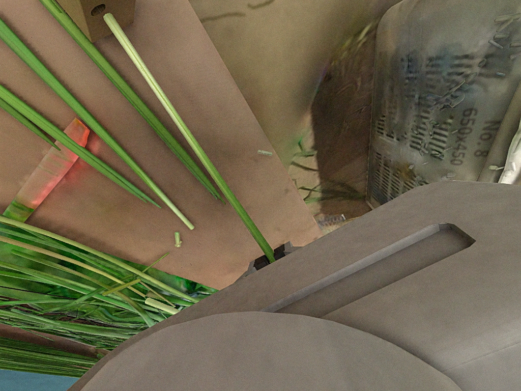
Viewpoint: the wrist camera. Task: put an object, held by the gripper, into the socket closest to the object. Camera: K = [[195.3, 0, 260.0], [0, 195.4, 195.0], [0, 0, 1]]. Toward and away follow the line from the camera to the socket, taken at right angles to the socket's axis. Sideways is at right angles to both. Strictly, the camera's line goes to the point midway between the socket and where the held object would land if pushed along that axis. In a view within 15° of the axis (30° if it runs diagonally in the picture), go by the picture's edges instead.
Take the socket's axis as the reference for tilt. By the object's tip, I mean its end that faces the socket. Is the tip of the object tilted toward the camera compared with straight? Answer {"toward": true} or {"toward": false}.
{"toward": false}

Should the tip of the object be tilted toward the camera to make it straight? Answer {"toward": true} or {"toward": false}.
{"toward": true}

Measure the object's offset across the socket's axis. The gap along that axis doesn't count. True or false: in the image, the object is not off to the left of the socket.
True

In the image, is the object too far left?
No

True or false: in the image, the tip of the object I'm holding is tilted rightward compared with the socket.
True

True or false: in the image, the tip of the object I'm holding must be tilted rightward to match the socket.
False

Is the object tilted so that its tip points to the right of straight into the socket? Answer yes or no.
yes
